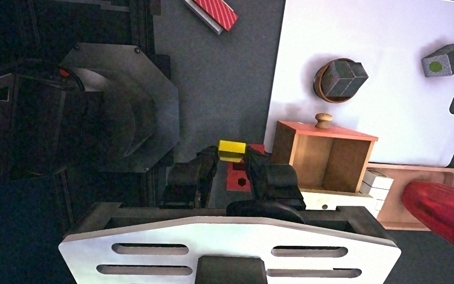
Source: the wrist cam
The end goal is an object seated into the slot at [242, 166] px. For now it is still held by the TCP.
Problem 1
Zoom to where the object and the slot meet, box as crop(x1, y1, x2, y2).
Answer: crop(200, 100, 300, 200)
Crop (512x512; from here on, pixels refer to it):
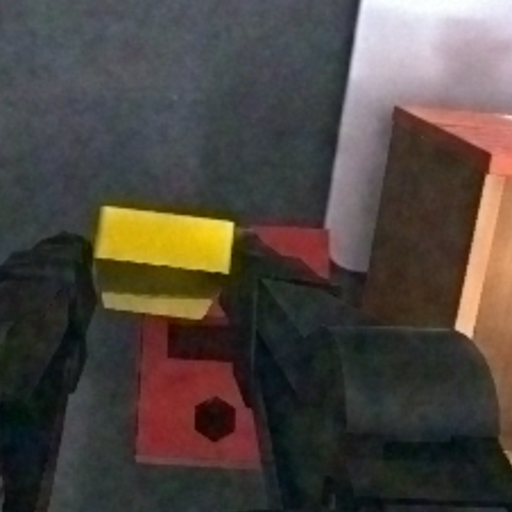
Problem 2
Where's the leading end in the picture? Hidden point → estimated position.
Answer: (154, 295)
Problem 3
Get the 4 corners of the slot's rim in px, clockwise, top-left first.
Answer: (169, 313), (267, 319), (266, 364), (167, 358)
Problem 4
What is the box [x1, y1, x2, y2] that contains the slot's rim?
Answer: [167, 313, 267, 364]
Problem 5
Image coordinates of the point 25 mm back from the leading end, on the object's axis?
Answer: (156, 280)
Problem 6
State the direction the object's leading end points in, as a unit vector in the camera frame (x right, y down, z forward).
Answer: [0.00, 0.22, 0.98]
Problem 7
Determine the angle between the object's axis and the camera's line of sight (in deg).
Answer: 8
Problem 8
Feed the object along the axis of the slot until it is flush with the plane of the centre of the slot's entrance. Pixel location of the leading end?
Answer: (153, 312)
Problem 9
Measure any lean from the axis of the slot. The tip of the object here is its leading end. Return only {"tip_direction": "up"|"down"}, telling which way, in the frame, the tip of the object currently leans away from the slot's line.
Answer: {"tip_direction": "up"}
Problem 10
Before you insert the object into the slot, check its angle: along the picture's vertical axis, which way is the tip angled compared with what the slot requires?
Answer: Up
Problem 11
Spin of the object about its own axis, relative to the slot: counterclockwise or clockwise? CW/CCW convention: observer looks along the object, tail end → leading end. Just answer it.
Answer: Clockwise
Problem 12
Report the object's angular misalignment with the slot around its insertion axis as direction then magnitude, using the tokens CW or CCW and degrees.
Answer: CW 4
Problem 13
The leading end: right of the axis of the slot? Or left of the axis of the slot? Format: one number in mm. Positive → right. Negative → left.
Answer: -17.7
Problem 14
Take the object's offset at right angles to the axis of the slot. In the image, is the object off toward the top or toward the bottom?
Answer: Top
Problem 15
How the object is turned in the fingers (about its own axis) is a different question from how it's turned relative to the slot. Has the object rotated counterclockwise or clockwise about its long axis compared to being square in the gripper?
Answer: Clockwise
